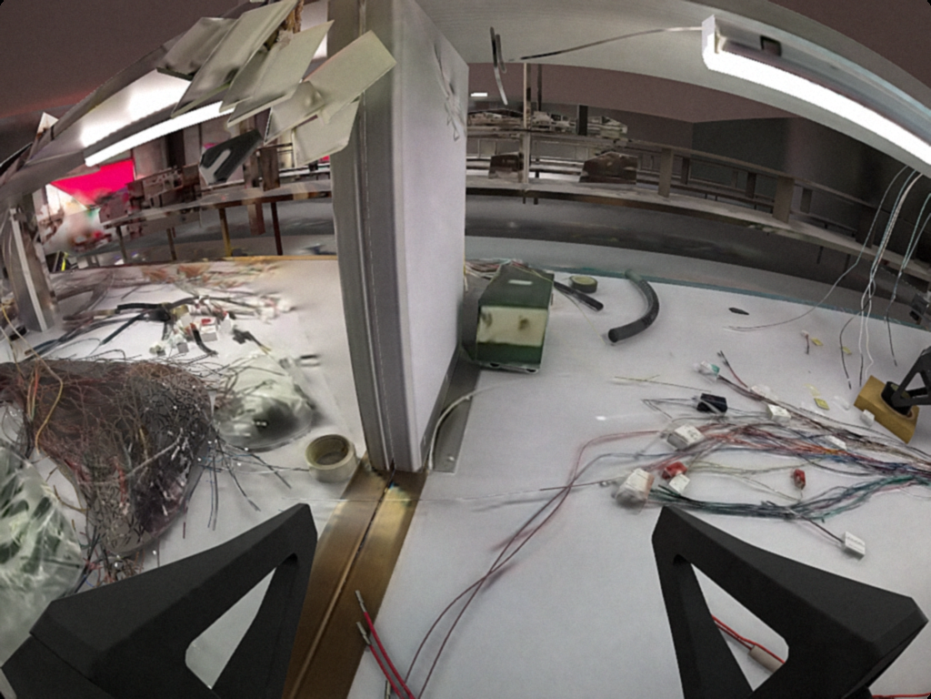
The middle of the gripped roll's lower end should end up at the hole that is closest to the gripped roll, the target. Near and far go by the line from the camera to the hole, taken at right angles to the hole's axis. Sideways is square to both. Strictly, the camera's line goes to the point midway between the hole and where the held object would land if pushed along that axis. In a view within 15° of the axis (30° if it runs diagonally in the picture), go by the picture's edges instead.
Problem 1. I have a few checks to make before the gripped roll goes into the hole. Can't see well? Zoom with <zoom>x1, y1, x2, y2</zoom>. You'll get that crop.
<zoom>831, 360, 931, 460</zoom>
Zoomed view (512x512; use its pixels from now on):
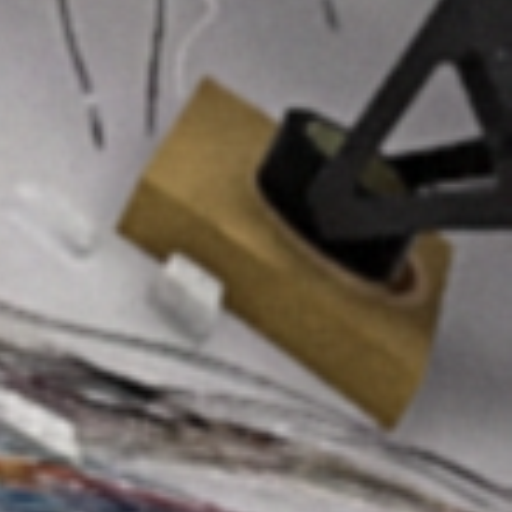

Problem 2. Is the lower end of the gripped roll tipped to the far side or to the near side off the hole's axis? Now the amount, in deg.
Near side, 4.5°

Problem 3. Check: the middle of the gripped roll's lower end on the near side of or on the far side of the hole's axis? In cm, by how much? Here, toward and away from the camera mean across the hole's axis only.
Unclear from this view: probably between 1.60 cm to the near side and 0.20 cm to the far side. A closer look or another angle would help.
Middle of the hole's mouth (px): (342, 231)
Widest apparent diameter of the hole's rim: 182 px
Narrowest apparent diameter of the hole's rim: 67 px
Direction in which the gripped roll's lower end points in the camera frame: [-0.08, 0.87, 0.48]
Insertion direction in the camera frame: [0.00, 0.87, 0.49]
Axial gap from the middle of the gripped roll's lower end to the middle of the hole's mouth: 0.23 cm
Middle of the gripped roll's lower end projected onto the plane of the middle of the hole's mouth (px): (322, 232)
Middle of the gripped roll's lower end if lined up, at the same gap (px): (345, 224)
